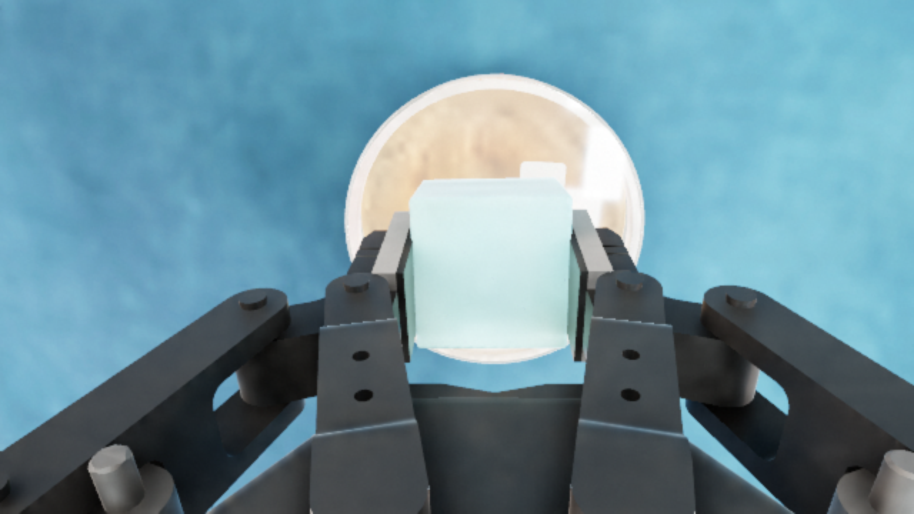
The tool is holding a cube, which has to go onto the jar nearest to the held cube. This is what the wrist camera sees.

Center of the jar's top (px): (492, 231)
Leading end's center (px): (489, 243)
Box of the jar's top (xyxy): [344, 75, 644, 365]
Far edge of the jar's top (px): (495, 365)
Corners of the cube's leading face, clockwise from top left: (422, 179), (556, 176), (554, 305), (427, 306)
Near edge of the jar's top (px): (489, 75)
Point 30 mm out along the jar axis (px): (493, 265)
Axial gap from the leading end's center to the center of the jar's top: 11.9 mm
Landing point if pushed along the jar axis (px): (489, 231)
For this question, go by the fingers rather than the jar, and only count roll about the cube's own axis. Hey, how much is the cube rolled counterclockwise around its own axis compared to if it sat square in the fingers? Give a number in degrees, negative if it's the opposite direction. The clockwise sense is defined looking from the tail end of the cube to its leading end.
0
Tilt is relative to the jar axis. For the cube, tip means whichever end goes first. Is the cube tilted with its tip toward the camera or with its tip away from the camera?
It's tilted 4° with its tip away from the camera.
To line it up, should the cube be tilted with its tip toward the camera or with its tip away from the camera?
Tilt it 4° with its tip toward the camera.
